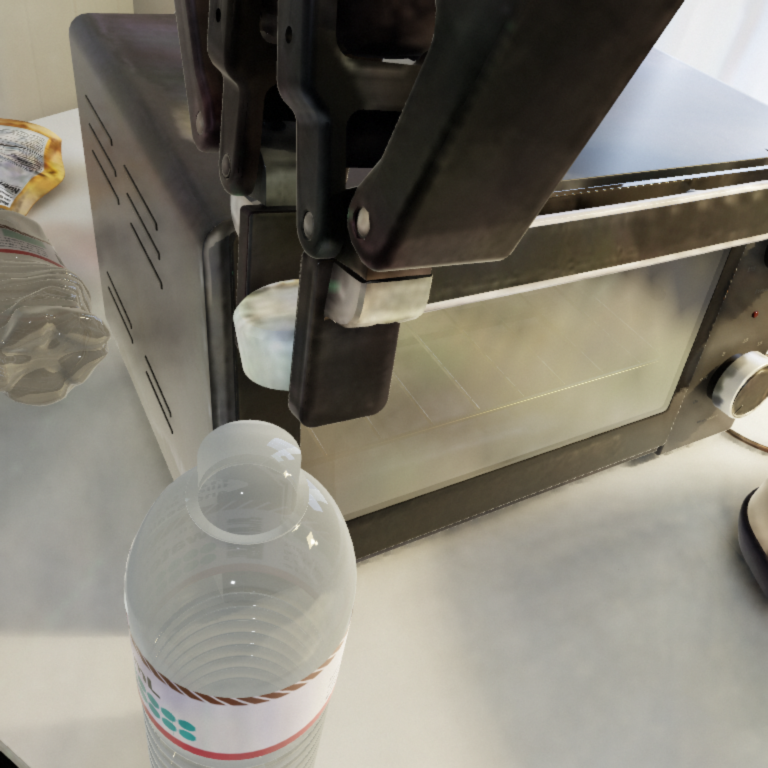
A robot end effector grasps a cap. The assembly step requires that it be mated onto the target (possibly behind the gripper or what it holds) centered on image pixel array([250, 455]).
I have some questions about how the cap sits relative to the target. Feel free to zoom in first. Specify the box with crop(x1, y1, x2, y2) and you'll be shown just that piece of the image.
crop(140, 250, 420, 530)
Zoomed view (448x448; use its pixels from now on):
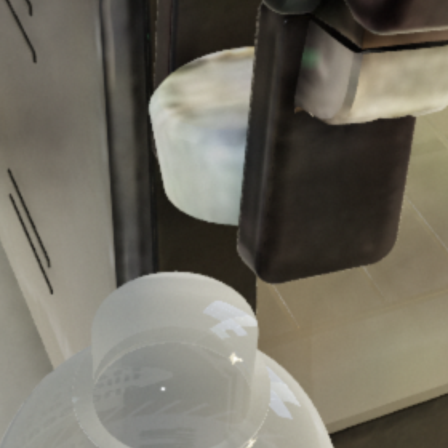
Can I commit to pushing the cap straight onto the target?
Not yet. Tilt the cap's upper end 11° right and 8° toward the camera, pivoting on its bottom. Shift the cap 10.1 mm left and 12.8 mm toward the camera. Then guide it straight on.
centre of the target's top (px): (176, 329)
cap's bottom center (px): (258, 171)
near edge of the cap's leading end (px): (254, 225)
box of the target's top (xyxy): [91, 271, 258, 393]
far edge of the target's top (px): (182, 271)
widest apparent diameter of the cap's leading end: 189 px
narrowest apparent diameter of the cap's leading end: 99 px
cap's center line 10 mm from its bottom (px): (250, 110)
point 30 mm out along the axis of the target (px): (183, 172)
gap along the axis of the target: 20.5 mm
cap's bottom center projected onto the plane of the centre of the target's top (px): (248, 272)
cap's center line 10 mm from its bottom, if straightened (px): (264, 116)
